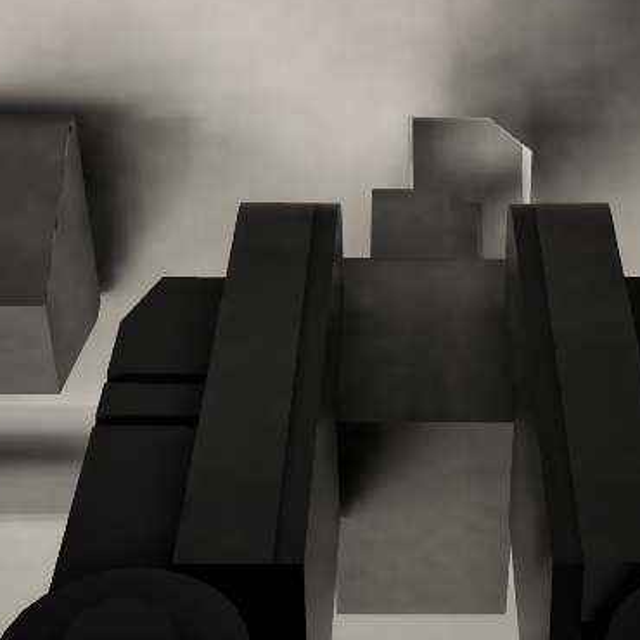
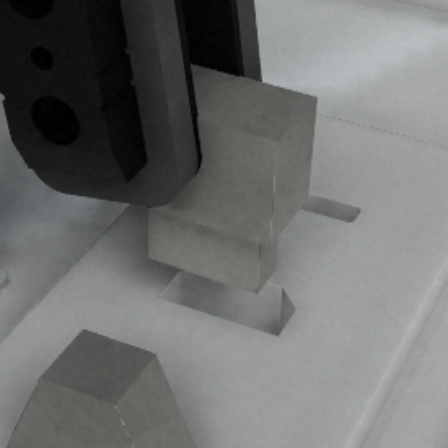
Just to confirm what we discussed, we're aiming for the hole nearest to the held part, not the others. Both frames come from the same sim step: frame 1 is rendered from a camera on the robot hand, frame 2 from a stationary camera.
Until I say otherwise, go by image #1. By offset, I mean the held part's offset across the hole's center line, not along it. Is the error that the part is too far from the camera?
No
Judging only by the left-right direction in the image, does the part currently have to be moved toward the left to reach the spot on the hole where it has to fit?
No
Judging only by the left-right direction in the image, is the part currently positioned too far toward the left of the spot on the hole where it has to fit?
Yes
